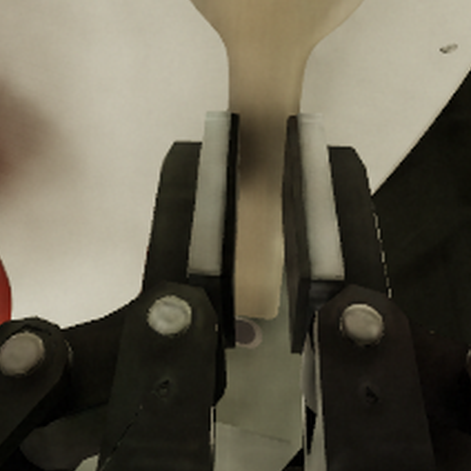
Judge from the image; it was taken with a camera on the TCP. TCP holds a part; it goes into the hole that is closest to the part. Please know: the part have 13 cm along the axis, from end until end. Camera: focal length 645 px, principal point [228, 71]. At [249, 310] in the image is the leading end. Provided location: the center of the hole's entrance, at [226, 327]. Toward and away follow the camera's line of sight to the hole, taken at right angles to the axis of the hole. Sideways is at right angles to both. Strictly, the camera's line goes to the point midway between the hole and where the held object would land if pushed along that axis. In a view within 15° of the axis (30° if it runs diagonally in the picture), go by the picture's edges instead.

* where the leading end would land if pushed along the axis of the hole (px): [247, 314]
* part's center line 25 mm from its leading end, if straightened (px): [279, 255]

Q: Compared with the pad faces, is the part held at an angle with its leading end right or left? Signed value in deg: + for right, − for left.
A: 0.0

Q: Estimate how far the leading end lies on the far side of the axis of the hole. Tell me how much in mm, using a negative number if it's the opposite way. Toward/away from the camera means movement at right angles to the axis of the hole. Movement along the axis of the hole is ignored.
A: 6

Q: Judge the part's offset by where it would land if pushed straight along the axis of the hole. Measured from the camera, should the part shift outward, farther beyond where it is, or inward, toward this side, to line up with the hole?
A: Inward

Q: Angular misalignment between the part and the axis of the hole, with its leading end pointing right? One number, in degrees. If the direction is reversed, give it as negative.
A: 12.7

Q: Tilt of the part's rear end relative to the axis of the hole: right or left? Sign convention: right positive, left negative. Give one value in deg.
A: -12.7
